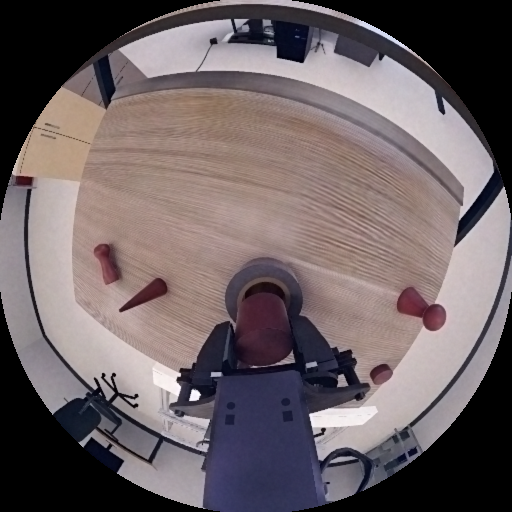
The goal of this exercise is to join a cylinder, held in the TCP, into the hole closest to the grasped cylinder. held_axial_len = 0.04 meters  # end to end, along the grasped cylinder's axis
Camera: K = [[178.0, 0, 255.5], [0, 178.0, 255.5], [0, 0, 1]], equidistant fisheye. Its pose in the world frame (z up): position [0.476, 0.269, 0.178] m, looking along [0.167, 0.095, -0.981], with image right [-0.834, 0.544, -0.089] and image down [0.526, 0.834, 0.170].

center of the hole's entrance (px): (263, 302)
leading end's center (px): (261, 312)
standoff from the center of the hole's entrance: 15.0 mm
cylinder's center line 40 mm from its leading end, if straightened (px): (256, 342)
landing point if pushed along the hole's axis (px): (262, 304)

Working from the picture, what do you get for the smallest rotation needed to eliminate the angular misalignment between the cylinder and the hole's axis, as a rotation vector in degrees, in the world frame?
[11, -1, 0]

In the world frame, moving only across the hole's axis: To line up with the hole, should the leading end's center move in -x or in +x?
-x

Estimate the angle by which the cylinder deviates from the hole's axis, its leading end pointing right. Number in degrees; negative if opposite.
-7

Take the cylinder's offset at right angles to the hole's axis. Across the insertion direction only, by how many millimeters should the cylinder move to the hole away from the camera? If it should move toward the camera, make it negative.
-1.9 mm

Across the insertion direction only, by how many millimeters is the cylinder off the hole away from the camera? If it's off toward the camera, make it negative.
+1.9 mm

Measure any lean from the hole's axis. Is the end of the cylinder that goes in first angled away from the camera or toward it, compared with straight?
toward

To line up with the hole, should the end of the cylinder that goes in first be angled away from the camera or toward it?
away

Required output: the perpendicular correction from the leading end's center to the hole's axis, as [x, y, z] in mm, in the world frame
[-1.9, -0.9, 0.0]
